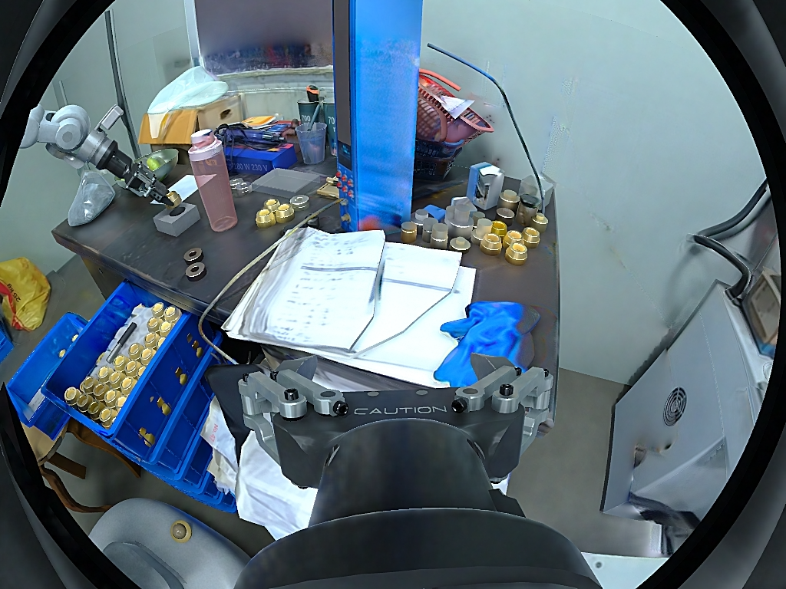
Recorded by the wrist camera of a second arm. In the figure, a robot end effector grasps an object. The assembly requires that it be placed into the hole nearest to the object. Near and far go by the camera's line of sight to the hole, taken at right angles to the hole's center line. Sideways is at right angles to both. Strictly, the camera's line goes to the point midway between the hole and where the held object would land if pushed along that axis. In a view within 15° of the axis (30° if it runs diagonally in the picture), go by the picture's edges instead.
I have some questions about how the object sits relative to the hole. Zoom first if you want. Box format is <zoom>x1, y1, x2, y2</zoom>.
<zoom>130, 140, 230, 240</zoom>
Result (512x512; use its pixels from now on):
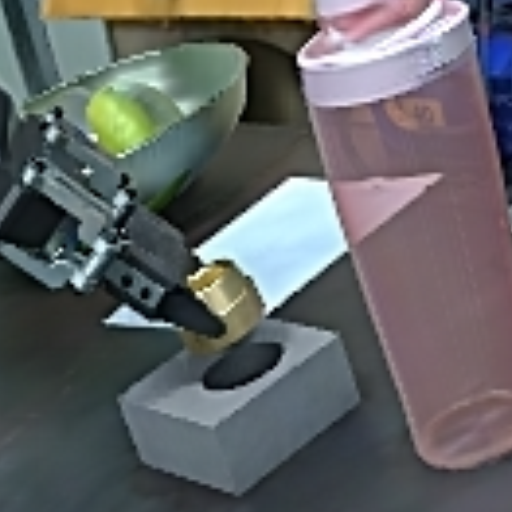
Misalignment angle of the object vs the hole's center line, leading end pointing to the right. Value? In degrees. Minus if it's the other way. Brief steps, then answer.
Leading end at (227, 329)
20 mm back along its center line: (208, 292)
If it were straight, that would be at (214, 289)
The difference has a component of 7.0 px to the left
At about 2.22 px/mm, that's 7.0 / 2.22 = 3.2 mm
Its back end leans asin(3.2 / 20) = 9° that way, so its leading end points to the right
Answer: 9
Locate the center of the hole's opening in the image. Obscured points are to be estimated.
(242, 366)
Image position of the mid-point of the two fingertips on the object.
(224, 316)
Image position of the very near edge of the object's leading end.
(232, 343)
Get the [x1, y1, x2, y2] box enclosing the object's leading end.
[189, 302, 266, 357]
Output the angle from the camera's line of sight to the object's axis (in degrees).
71
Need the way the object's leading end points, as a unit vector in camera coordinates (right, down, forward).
[0.14, 0.67, 0.73]
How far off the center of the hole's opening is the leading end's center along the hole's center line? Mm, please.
18.4 mm
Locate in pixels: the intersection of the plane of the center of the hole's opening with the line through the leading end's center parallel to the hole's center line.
(240, 364)
